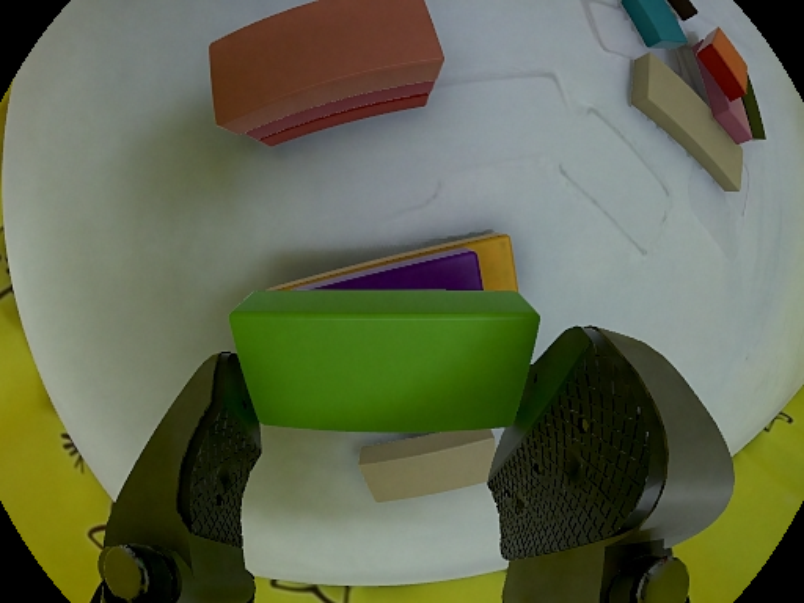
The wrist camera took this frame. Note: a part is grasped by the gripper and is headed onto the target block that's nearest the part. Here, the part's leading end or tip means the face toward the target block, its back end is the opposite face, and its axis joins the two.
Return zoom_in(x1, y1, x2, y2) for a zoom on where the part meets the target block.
zoom_in(210, 160, 580, 530)
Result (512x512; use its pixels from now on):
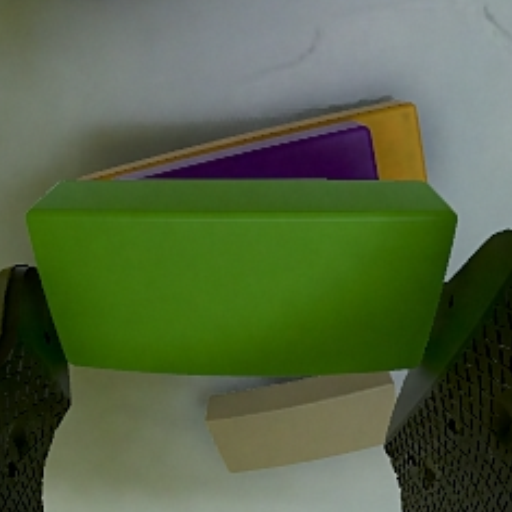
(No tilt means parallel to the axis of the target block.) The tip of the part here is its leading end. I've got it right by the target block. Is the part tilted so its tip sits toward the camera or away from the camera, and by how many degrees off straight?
Tip toward the camera, 8°
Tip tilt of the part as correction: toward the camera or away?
As correction, the tip should be tilted 8° away from the camera.
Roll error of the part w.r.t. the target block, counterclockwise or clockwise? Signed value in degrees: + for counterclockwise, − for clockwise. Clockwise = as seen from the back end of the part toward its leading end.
-13
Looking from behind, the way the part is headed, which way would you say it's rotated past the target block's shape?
Clockwise.
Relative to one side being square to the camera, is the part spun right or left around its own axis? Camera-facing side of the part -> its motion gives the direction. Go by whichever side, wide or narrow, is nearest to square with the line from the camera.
Left
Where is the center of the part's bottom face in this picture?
(241, 260)
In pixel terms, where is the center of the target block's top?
(244, 224)
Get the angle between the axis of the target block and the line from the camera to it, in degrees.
19 degrees
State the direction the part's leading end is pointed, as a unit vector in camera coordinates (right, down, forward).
[-0.01, -0.39, 0.92]
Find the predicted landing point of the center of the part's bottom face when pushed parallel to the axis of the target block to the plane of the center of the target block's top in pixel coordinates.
(244, 222)
